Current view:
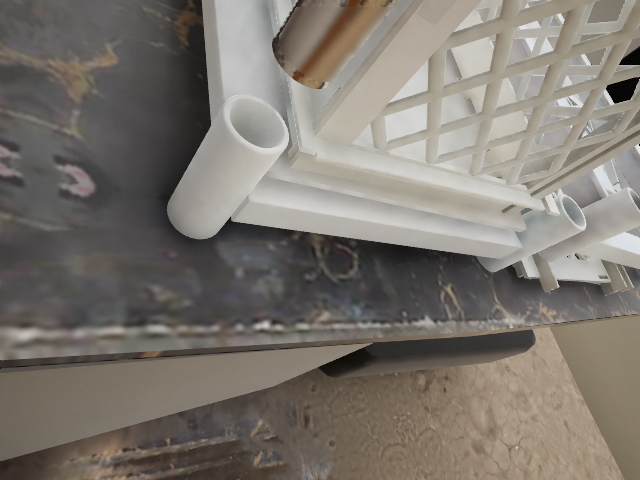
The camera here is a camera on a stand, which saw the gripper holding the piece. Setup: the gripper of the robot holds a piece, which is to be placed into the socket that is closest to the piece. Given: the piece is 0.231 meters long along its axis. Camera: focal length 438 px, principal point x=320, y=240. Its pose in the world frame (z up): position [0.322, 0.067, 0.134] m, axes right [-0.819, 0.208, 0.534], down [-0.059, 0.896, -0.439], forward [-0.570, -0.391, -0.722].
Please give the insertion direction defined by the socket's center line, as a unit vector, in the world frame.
[0.00, 0.00, -1.00]
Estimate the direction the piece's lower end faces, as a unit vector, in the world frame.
[-0.02, -0.05, -1.00]
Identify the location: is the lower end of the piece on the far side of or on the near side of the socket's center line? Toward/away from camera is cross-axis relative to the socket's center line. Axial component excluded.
Near side
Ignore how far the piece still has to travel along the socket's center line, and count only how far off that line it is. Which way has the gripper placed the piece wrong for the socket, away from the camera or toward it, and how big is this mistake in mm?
Toward the camera, 6 mm.
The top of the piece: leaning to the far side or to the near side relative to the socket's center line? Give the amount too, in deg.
3 deg to the near side
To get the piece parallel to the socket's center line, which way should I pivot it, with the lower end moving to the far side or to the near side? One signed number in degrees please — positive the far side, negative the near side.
-3
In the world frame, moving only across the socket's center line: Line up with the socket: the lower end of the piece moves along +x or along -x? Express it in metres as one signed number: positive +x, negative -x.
-0.003
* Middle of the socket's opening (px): x=257, y=122
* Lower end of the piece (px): x=303, y=59
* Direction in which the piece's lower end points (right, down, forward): [-0.53, 0.39, 0.75]
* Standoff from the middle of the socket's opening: 0.028 m
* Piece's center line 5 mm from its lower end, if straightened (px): x=315, y=42
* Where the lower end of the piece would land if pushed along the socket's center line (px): x=250, y=137
